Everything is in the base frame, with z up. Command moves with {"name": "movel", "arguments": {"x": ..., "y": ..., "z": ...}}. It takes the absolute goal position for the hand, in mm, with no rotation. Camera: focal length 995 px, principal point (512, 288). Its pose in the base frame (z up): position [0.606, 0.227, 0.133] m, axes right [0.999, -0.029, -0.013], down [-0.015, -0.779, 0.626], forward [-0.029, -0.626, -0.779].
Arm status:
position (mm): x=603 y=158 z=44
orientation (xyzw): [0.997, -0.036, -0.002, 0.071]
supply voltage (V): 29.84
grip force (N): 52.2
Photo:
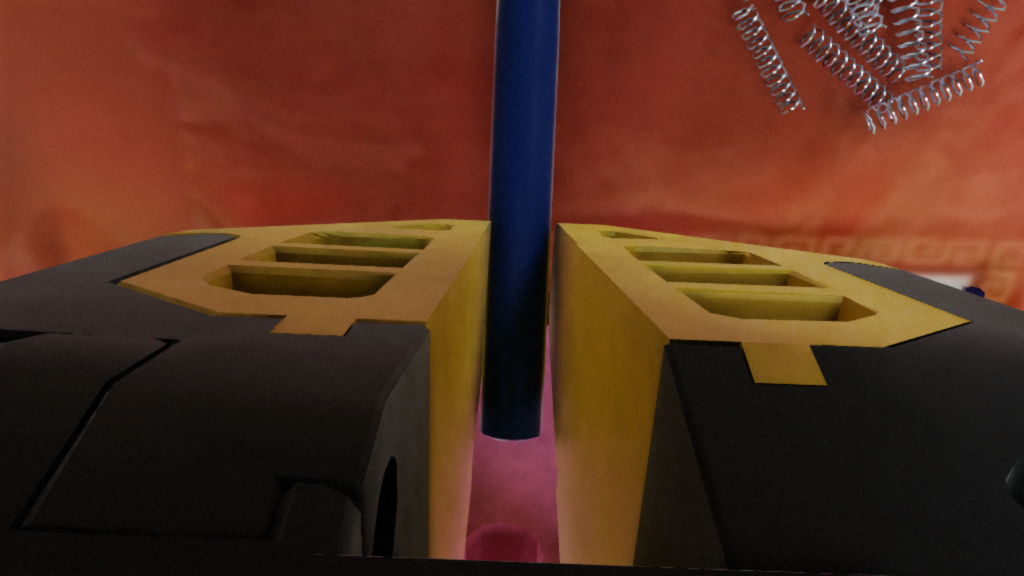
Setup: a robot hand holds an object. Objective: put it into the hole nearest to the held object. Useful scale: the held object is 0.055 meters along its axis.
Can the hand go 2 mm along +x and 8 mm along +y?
{"name": "movel", "arguments": {"x": 605, "y": 166, "z": 44}}
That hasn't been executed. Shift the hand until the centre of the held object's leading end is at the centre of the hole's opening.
{"name": "movel", "arguments": {"x": 601, "y": 136, "z": 44}}
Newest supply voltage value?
29.84 V
